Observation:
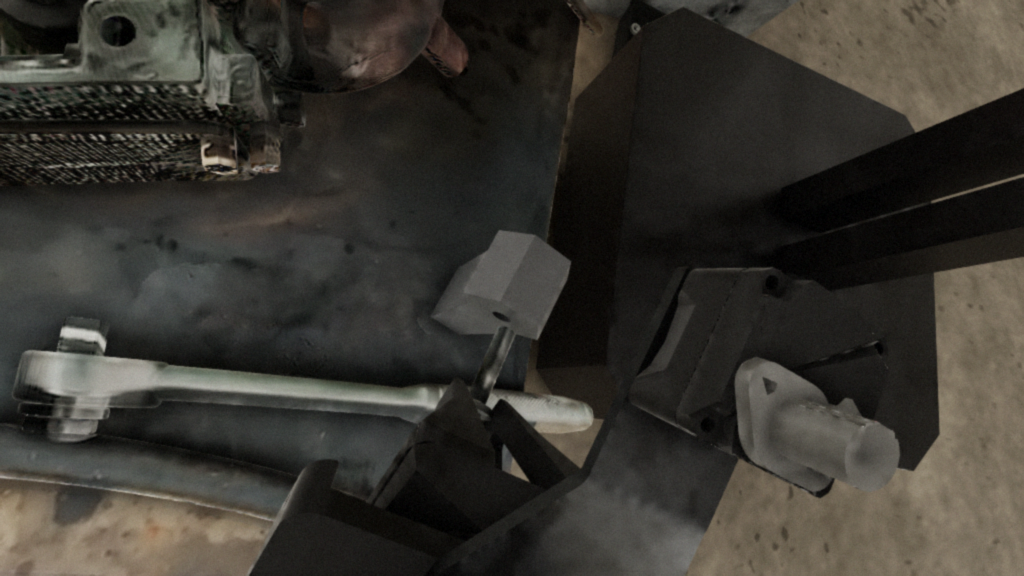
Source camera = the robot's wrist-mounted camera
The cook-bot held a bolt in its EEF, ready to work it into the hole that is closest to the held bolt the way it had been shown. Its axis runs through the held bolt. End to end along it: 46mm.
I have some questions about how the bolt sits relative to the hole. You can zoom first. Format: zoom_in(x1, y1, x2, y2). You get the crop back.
zoom_in(440, 300, 560, 420)
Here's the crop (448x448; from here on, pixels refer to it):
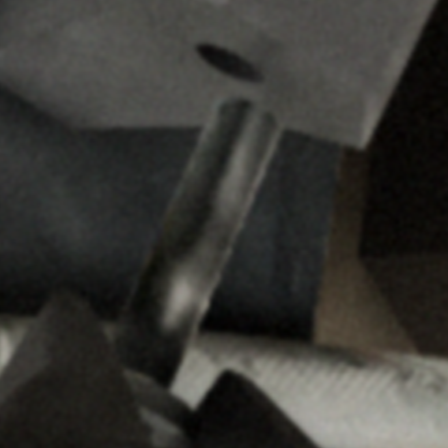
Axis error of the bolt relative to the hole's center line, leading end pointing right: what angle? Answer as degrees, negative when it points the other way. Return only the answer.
-3
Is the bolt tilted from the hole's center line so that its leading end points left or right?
left
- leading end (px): (250, 112)
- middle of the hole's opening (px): (230, 63)
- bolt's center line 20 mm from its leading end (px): (180, 273)
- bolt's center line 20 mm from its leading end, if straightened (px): (168, 273)
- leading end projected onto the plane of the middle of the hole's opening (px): (266, 81)
